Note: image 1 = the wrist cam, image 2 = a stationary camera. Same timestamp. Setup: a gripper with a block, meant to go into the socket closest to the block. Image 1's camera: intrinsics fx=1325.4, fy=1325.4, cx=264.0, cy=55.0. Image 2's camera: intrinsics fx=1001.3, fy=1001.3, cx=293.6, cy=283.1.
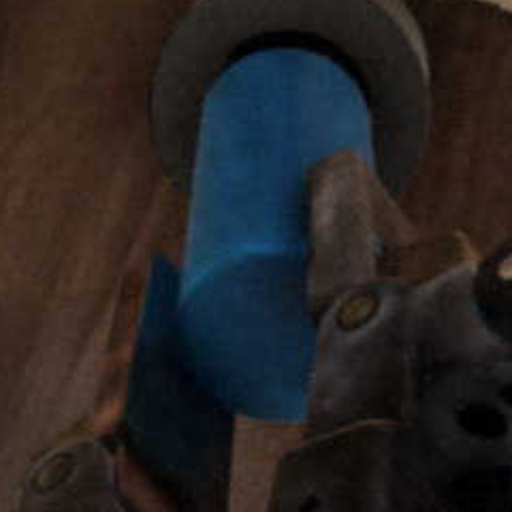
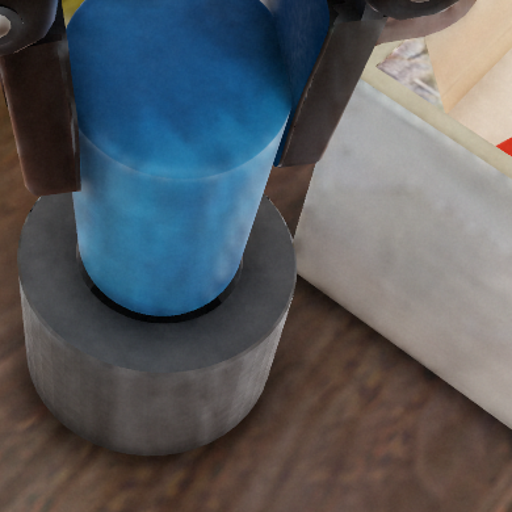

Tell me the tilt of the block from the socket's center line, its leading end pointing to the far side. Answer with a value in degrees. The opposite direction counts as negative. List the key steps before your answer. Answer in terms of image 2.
If it were straight, the block would be seen about 36° from end-on
It's seen about 21° from end-on
Its rear end leans 36 - 21 = 15° to the near side, so its leading end points to the far side
=> 15
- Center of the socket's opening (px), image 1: (287, 112)
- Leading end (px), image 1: (285, 121)
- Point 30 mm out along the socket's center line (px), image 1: (271, 159)
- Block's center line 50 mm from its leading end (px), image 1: (284, 296)
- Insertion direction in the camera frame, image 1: [0.10, -0.20, 0.97]
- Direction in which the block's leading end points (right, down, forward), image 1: [0.02, -0.45, 0.89]
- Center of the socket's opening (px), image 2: (160, 252)
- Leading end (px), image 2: (161, 238)
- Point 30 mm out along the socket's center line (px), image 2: (172, 142)
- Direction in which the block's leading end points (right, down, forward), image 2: [-0.16, 0.31, 0.94]
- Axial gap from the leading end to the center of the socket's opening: 4.7 mm
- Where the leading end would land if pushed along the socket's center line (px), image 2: (160, 253)
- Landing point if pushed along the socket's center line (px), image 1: (287, 114)
